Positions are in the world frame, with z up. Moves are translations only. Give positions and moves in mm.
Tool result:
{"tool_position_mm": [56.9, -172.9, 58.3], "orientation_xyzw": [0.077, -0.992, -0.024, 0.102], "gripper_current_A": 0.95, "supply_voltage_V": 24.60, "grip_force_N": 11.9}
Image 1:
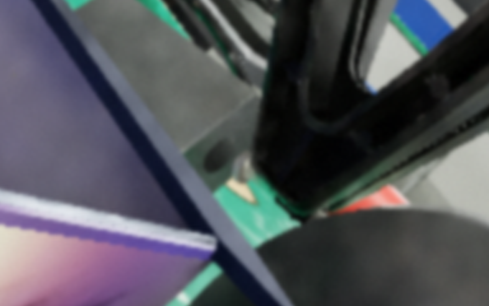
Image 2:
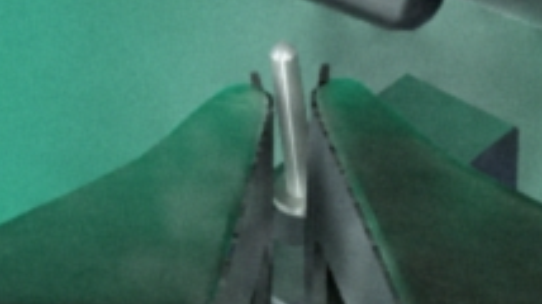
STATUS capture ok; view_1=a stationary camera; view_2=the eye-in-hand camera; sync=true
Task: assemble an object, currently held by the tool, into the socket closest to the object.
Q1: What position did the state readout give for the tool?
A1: [56.9, -172.9, 58.3]
